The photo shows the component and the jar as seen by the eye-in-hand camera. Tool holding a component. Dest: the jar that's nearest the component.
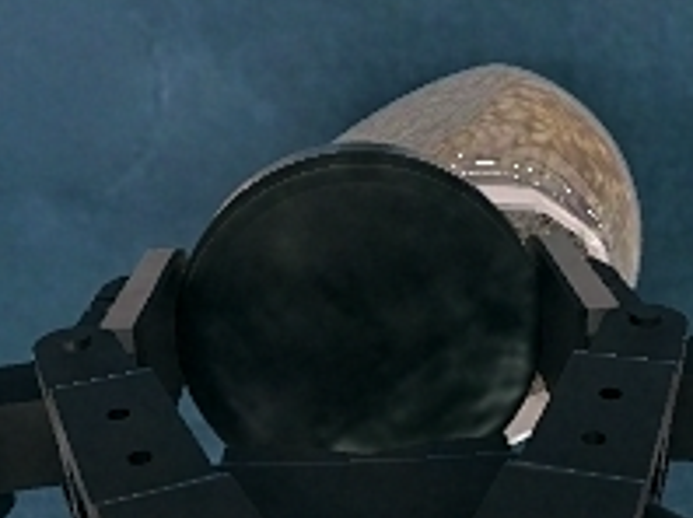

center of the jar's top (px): (492, 333)
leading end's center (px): (358, 311)
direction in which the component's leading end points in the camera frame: [-0.01, -0.08, 1.00]
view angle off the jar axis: 28°
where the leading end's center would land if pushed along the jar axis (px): (356, 290)
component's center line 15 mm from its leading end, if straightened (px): (363, 348)
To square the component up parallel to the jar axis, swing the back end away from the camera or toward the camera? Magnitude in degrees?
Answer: away, 6°
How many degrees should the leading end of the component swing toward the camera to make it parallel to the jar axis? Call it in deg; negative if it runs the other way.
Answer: +6
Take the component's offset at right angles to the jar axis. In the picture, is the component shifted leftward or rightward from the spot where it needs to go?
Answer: It's shifted leftward.
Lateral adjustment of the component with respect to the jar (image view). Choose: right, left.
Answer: Right
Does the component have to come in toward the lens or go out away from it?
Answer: out
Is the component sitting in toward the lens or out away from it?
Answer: in
